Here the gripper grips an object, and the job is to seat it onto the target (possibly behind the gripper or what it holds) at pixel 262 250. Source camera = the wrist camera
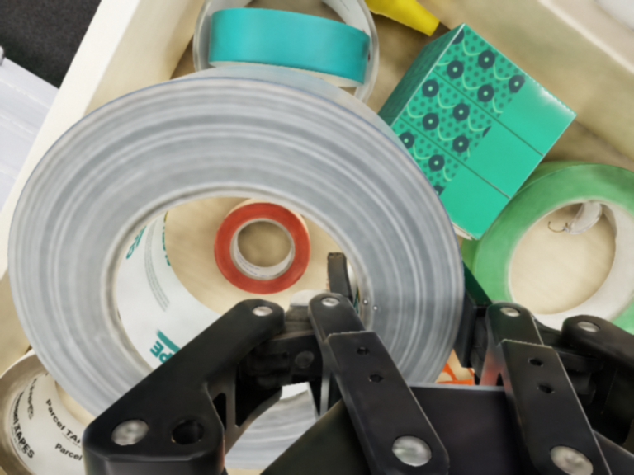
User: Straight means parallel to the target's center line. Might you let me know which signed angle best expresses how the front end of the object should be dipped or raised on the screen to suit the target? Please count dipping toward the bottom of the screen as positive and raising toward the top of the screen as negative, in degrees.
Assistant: +9.2°
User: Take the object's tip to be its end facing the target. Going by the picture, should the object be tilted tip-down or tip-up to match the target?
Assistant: tip-down
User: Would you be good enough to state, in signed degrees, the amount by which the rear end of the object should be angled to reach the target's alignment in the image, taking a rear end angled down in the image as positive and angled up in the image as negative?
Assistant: -9.2°
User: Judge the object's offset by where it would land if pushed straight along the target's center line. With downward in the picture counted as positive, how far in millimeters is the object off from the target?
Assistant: -21.1 mm
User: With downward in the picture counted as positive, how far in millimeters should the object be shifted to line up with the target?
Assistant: +21.1 mm
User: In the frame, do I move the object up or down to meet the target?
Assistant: down
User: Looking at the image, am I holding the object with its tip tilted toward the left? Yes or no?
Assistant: No
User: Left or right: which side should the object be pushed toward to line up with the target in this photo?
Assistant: left
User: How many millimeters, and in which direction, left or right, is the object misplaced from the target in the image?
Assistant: 4.1 mm, right
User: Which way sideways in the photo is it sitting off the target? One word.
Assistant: right
